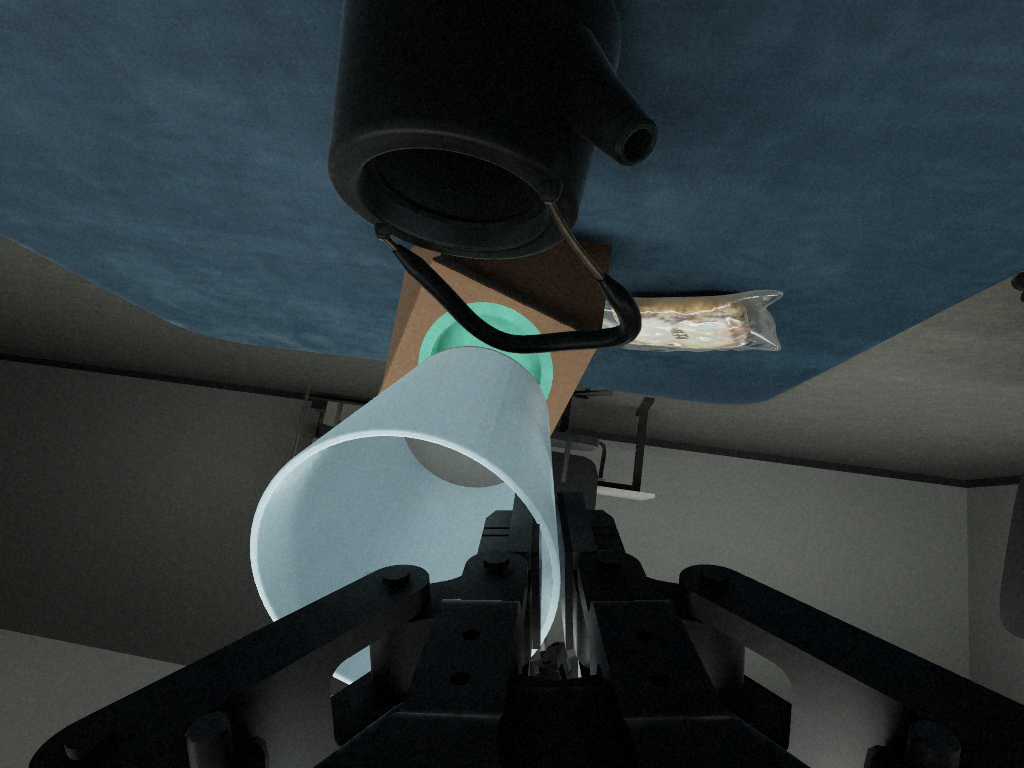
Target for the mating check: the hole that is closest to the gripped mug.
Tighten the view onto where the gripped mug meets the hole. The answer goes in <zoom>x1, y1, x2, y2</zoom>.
<zoom>240, 210, 610, 580</zoom>
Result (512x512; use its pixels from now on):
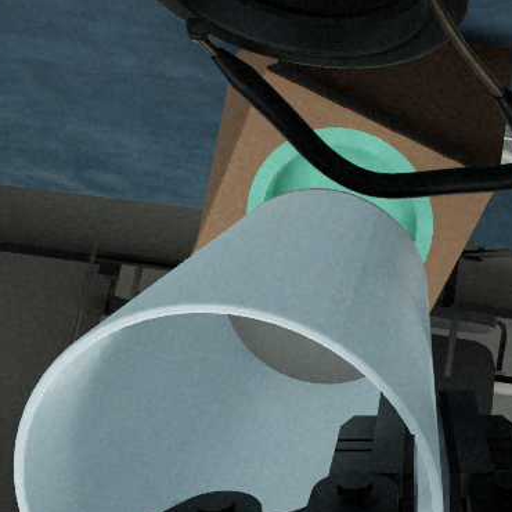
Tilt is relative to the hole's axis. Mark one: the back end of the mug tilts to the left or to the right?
right
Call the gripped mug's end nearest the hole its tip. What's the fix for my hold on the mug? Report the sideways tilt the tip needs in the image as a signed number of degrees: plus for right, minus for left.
3°
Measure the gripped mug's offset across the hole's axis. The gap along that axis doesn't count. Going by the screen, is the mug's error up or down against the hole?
The error is up on the screen.
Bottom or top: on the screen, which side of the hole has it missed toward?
top
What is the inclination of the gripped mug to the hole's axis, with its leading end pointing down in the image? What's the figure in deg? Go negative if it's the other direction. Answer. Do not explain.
0
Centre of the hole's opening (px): (338, 222)
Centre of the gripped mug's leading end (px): (322, 290)
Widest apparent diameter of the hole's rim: 158 px
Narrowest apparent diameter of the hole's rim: 147 px
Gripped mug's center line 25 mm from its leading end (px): (307, 323)
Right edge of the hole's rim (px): (416, 225)
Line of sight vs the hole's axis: 20°
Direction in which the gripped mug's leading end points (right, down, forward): [0.10, -0.30, 0.95]
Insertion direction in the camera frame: [0.16, -0.29, 0.94]
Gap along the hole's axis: 93.2 mm
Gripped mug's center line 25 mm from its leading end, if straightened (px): (301, 322)
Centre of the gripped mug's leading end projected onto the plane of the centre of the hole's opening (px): (373, 210)
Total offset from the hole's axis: 15.7 mm
